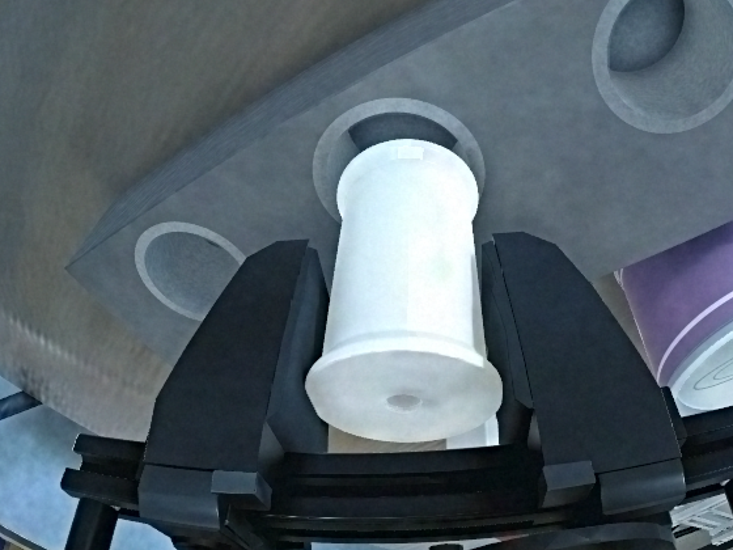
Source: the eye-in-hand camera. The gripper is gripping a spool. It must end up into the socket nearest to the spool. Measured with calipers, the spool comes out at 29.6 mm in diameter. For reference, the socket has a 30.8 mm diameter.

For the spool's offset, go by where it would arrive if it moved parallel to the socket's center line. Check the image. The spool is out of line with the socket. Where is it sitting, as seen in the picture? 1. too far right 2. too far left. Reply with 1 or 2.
1

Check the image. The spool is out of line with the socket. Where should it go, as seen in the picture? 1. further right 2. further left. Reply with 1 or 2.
2

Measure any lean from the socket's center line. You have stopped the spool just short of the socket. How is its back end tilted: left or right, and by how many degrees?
Right, 2°

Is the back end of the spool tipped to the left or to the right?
right

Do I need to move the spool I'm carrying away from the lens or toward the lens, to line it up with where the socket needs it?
I need to move it toward the lens.

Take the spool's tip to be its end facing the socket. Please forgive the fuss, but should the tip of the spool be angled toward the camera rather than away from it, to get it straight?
No
